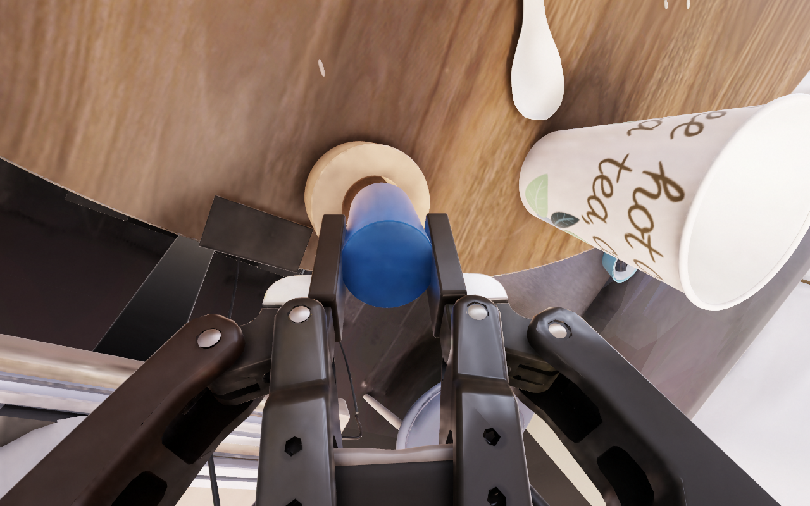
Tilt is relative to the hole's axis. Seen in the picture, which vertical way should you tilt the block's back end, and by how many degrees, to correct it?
Up, 2°
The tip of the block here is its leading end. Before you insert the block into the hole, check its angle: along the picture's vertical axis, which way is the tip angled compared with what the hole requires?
Up
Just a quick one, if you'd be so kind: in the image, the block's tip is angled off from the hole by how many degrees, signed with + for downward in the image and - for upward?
-2°
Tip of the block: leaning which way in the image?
Right
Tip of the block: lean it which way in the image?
Left
